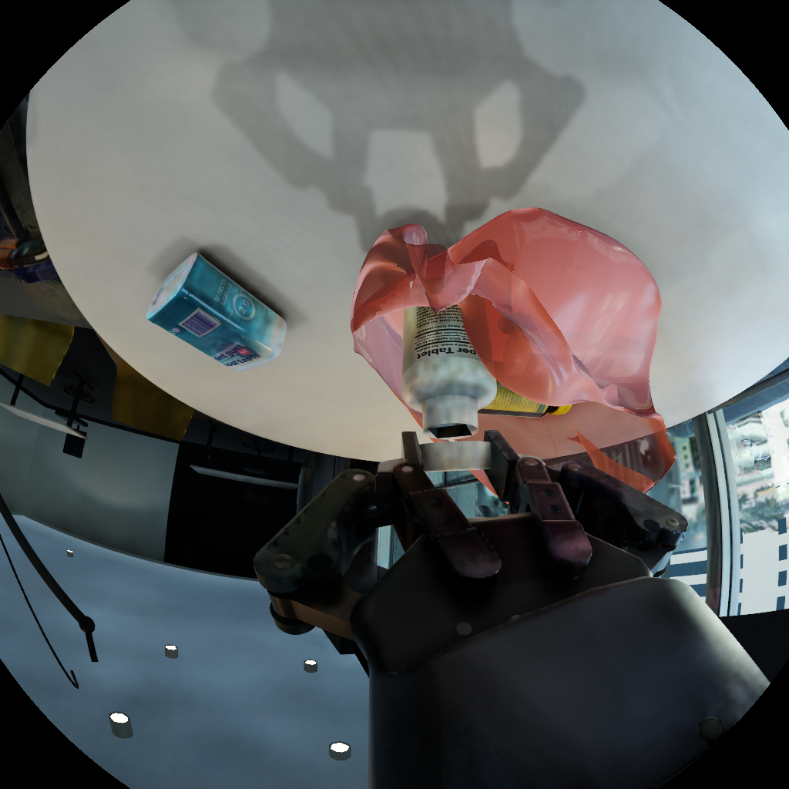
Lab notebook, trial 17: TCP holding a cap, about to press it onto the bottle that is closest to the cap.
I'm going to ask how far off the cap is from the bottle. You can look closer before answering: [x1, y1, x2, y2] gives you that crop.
[410, 380, 520, 490]
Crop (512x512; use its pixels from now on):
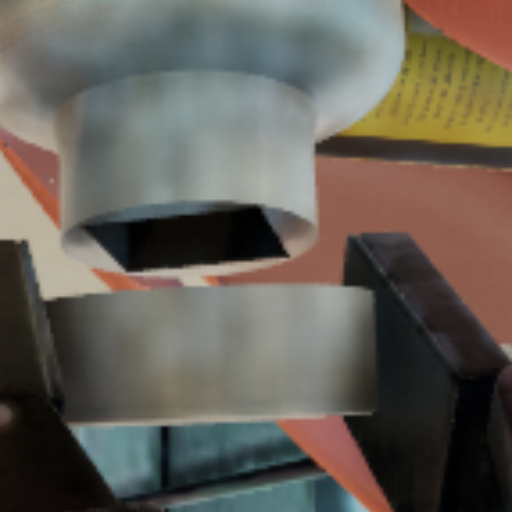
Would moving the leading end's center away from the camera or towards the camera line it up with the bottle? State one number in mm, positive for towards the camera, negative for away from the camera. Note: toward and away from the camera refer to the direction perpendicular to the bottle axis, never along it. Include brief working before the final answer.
Leading end at x=194, y=304, bottle at x=189, y=242
Gap along the axis ≈ 11.0 mm
Pushed straight on, it lands at x=191, y=208
Its miss has a component of 33.5 px towards the camera
Scale that way ≈ 2.62 px/mm
Offset = 33.5 / 2.62 = 12.8 mm
=> -12.8
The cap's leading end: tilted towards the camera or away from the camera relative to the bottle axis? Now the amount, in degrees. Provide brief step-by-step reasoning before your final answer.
If it were straight, the cap would be seen about 75° from end-on
It's seen about 85° from end-on
Its rear end leans 85 - 75 = 10° away from the camera, so its leading end points towards the camera
=> Towards, 10°
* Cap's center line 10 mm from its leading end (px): x=197, y=395
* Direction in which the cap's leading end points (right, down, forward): [-0.01, -0.97, 0.24]
